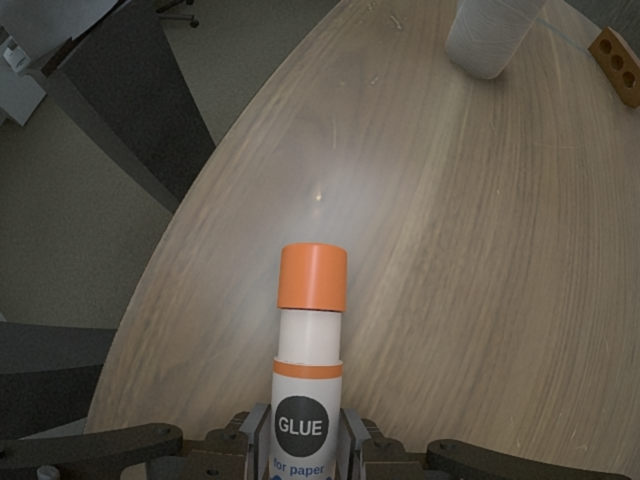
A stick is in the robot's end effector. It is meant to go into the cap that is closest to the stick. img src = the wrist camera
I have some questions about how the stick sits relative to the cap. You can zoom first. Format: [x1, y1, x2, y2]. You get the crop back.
[170, 240, 410, 480]
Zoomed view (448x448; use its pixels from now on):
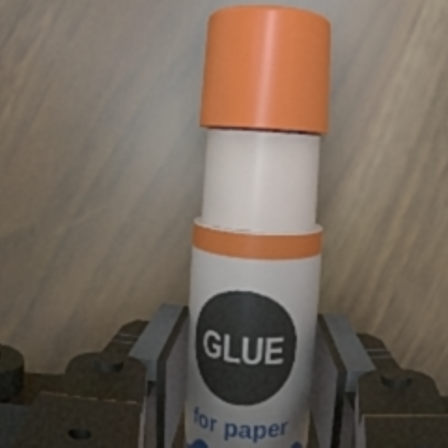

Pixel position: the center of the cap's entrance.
(263, 130)

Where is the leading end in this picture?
(263, 133)

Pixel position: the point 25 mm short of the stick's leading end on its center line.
(257, 245)

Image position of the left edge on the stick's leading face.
(207, 129)

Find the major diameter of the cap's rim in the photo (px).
116

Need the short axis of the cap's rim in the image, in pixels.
4

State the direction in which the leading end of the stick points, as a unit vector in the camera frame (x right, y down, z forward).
[0.06, -0.96, 0.27]

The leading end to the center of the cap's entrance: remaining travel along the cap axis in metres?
0.001 m

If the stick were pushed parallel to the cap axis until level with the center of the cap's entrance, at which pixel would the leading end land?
(263, 131)
